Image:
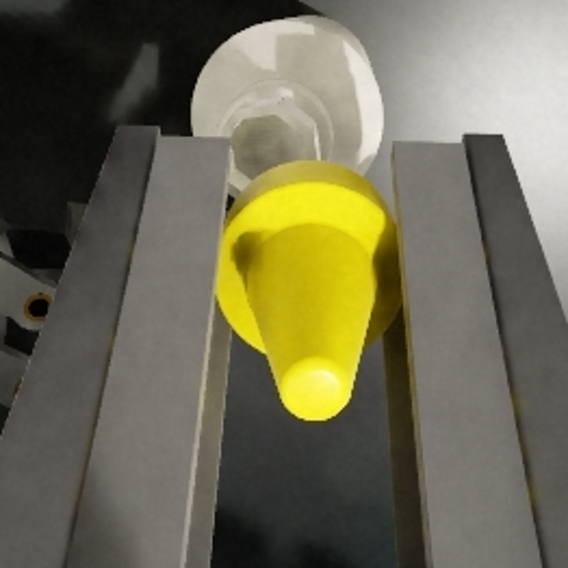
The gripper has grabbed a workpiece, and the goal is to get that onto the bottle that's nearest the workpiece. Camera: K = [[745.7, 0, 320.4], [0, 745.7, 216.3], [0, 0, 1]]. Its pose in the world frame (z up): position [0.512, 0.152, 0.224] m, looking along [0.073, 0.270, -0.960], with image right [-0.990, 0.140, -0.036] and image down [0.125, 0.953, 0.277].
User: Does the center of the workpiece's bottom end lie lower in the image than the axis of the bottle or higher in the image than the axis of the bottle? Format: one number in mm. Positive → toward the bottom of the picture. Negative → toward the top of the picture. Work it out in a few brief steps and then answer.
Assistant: Leading end at [309, 242], bottle at [264, 158]
Gap along the axis ≈ 19.1 mm
Pushed straight on, it lands at [316, 200]
Its miss has a component of 41.8 px toward the bottom of the picture
Scale that way ≈ 6.97 px/mm
Offset = 41.8 / 6.97 = 6.0 mm
So: 6.0

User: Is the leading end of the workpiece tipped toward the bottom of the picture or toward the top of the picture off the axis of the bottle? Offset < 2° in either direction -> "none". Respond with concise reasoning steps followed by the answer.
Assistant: Leading end at [309, 242]
30 mm back along its center line: [314, 367]
If it were straight, that would be at [290, 362]
The difference has a component of 4.7 px toward the bottom of the picture
At about 11.67 px/mm, that's 4.7 / 11.67 = 0.4 mm
Its tail end leans asin(0.4 / 30) = 1° that way, so its leading end points toward the top of the picture
So: none

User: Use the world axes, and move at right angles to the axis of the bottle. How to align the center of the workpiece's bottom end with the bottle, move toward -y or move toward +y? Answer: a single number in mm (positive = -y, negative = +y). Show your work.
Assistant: Move to the right ≈ -7.2 mm, along [-0.99, 0.14, 0.00]
Move toward the bottom of the picture ≈ -6.0 mm, along [0.14, 0.99, 0.00]
y: -7.2 × 0.14 + -6.0 × 0.99 = -6.9 mm
So: 6.9

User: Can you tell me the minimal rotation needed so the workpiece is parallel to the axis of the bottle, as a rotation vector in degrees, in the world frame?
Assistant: [1, 3, 0]

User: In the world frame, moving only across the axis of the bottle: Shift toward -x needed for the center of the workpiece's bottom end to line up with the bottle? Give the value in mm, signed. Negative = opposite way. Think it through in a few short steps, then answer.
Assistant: Move to the right ≈ -7.2 mm, along [-0.99, 0.14, 0.00]
Move toward the bottom of the picture ≈ -6.0 mm, along [0.14, 0.99, 0.00]
x: -7.2 × -0.99 + -6.0 × 0.14 = 6.3 mm
So: -6.3

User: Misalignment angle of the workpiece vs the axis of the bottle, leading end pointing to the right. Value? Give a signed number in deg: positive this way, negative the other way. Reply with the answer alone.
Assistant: -4

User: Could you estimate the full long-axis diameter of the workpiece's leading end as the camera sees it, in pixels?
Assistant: 172 px

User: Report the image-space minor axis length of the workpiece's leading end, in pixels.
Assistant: 162 px

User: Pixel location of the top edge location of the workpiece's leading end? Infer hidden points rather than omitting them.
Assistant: [309, 158]

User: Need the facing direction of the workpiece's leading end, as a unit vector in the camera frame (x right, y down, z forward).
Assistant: [-0.03, -0.29, 0.96]
